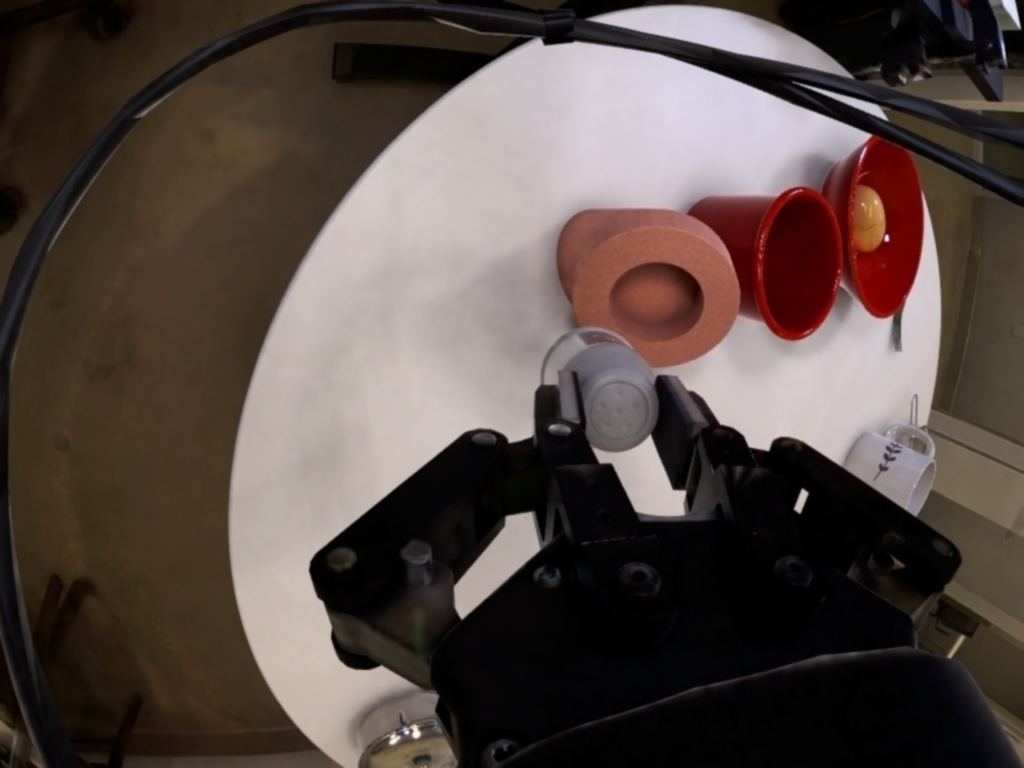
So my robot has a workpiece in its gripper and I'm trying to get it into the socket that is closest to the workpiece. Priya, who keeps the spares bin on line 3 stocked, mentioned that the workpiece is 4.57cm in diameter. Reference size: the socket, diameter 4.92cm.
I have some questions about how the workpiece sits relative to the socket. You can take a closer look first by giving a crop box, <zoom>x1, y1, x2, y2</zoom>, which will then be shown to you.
<zoom>320, 120, 780, 580</zoom>
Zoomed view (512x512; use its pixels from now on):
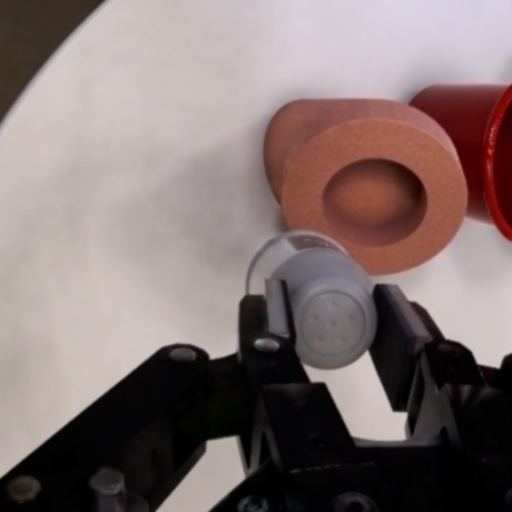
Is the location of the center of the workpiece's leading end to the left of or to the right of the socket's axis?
Left
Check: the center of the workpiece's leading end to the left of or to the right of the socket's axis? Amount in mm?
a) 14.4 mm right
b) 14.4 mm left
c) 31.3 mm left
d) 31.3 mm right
c
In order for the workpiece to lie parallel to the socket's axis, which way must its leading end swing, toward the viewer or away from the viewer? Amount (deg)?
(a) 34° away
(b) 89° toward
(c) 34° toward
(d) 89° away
c
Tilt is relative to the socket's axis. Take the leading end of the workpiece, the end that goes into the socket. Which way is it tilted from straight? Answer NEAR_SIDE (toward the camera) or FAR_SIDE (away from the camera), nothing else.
FAR_SIDE
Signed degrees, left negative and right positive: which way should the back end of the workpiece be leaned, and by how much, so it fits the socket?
-11°
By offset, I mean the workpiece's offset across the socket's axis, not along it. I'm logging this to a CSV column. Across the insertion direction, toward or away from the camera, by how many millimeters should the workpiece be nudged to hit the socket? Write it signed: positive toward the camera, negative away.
8.6
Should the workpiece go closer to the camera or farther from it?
Closer
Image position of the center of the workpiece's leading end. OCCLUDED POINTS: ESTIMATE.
(301, 285)
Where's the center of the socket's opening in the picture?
(374, 204)
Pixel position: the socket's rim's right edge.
(427, 206)
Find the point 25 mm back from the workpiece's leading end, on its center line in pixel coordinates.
(309, 296)
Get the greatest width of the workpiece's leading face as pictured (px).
112
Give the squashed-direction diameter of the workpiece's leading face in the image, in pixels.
109
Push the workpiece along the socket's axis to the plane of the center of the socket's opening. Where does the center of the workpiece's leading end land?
(307, 218)
